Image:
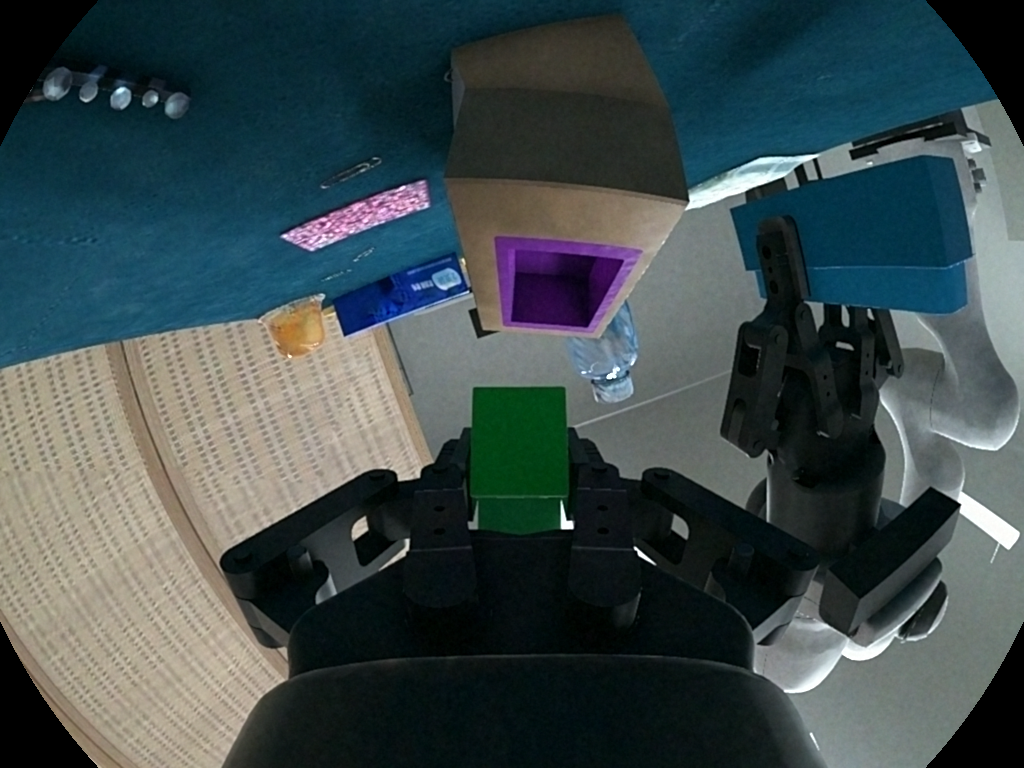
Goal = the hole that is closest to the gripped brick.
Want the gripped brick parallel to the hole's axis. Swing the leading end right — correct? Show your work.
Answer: Leading end at x=518, y=409
30 mm back along its center line: x=519, y=483
If it were straight, that would be at x=513, y=483
The difference has a component of 6.2 px right
At about 2.55 px/mm, that's 6.2 / 2.55 = 2.4 mm
Its back end leans asin(2.4 / 30) = 5° that way, so its leading end points left
Answer: yes

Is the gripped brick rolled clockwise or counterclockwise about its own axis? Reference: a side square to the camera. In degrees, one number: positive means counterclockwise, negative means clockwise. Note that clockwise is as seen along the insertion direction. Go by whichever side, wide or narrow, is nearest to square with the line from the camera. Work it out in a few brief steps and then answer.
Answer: Across its leading end, its midline runs from x=480, y=409 to x=556, y=408
Square to the camera, that would run from x=480, y=409 to x=556, y=408
So it's rolled about 0°
Answer: 0

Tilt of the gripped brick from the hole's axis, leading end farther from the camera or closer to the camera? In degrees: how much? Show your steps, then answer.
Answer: If it were straight, the gripped brick would be seen about 83° from end-on
It's seen about 76° from end-on
Its back end leans 83 - 76 = 7° closer to the camera, so its leading end points farther from the camera
Answer: farther, 7 deg

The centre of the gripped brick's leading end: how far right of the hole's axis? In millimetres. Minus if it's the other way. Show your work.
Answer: Leading end at x=518, y=409, hole at x=556, y=296
Gap along the axis ≈ 41.5 mm
Pushed straight in, it lands at x=525, y=312
Its miss has a component of 30.0 px left
Scale that way ≈ 2.48 px/mm
Offset = 30.0 / 2.48 = 12.1 mm
Answer: -12.1

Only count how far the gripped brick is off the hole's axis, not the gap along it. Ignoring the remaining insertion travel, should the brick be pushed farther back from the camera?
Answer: No.

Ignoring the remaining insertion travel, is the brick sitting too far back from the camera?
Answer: Yes.

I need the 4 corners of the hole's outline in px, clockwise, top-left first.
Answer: x=507, y=248, x=625, y=259, x=587, y=327, x=510, y=321

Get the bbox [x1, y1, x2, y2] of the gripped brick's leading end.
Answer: [472, 386, 565, 424]

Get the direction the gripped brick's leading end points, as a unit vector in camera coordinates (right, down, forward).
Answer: [0.00, -0.95, 0.30]

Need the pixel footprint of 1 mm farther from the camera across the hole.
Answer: 1.0

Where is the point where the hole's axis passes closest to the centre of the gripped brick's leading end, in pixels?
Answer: x=551, y=405
